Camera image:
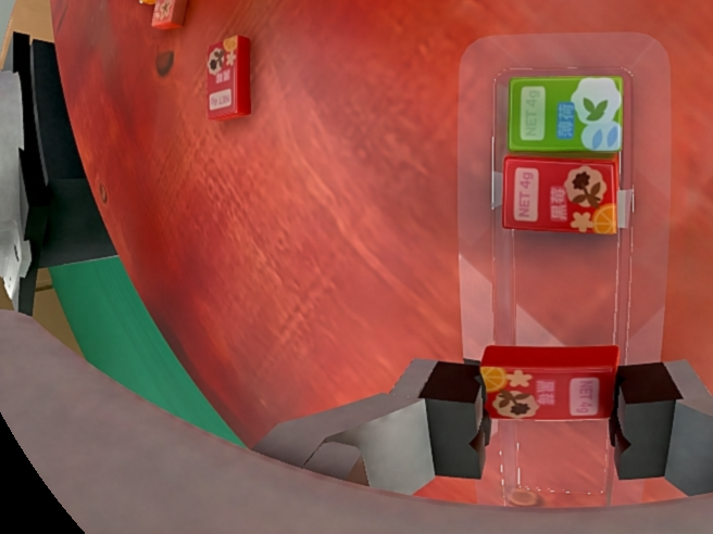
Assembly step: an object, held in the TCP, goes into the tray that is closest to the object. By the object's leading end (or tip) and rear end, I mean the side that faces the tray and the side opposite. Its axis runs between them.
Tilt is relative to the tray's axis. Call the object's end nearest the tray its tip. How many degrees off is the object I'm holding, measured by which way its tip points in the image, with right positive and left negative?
-10°
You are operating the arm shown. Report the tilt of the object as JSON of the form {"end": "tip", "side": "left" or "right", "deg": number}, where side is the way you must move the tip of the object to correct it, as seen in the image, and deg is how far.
{"end": "tip", "side": "right", "deg": 10}
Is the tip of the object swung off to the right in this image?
No.
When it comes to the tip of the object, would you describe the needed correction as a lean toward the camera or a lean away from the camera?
Away
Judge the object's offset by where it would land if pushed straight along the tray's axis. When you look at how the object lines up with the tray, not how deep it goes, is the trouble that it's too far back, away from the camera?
Yes
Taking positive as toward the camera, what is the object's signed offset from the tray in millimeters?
-1 mm
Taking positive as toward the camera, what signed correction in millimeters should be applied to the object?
+1 mm
